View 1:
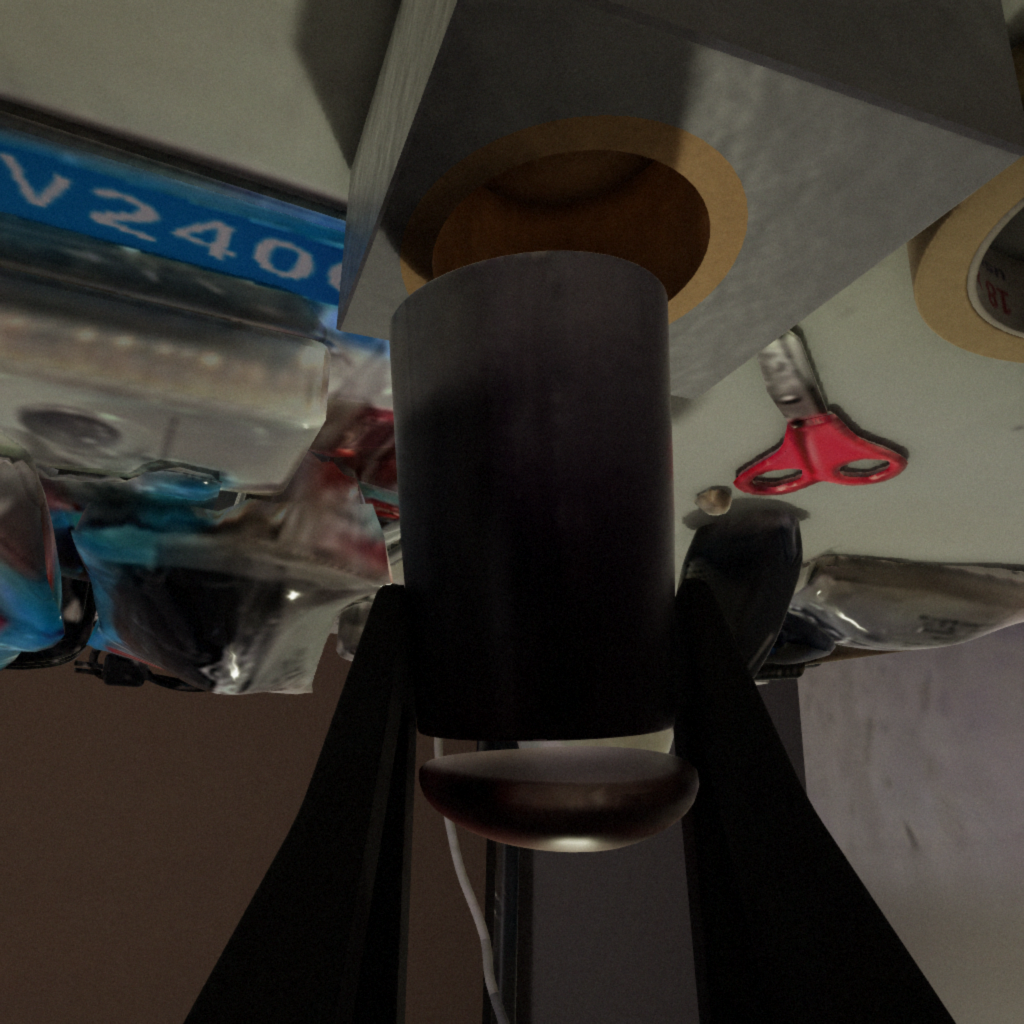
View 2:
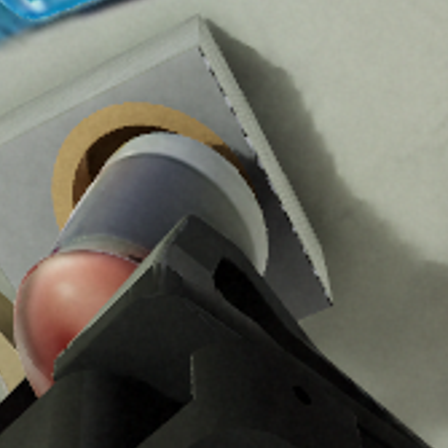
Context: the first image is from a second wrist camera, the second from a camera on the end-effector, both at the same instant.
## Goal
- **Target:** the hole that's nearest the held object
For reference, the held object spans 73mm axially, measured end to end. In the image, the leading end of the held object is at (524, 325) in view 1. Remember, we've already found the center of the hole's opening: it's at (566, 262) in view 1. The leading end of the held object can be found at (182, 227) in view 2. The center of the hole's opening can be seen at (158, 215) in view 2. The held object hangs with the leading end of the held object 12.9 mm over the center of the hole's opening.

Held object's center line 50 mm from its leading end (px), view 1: (539, 664)
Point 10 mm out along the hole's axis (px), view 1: (566, 318)
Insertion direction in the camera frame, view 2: [0.14, -0.40, 0.91]
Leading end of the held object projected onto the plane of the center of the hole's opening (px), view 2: (183, 206)
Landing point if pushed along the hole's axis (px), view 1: (525, 250)
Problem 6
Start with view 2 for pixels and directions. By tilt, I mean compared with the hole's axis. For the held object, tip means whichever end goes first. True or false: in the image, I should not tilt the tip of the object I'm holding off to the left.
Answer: False
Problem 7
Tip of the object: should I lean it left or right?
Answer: Left.
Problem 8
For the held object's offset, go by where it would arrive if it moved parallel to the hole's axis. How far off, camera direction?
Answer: 3.4 mm too close to the camera.
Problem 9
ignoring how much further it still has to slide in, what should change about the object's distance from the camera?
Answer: make it farther
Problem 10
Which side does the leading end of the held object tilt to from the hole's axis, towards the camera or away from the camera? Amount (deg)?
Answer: Away, 3°
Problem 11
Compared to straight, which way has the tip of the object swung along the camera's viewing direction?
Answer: Away from the camera
